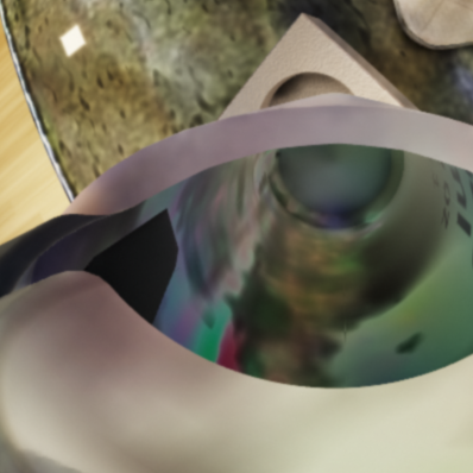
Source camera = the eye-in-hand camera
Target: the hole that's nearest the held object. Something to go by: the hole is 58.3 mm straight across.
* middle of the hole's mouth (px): [309, 129]
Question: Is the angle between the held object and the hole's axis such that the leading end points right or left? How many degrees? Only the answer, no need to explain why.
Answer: left, 13°
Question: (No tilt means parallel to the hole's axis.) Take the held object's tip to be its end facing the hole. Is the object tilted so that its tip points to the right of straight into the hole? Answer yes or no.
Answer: no
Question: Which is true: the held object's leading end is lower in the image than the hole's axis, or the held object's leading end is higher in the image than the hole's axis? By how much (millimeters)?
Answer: lower, 7.1 mm
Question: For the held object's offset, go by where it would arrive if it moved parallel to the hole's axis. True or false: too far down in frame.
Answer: True
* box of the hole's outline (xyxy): [257, 72, 366, 184]
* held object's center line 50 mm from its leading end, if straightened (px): [296, 200]
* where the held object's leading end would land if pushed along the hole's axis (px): [348, 145]
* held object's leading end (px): [334, 160]
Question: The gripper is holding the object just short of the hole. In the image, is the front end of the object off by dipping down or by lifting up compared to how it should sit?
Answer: down
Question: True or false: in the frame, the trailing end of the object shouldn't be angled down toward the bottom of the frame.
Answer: False
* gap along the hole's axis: 28.9 mm
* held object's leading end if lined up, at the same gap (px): [290, 140]
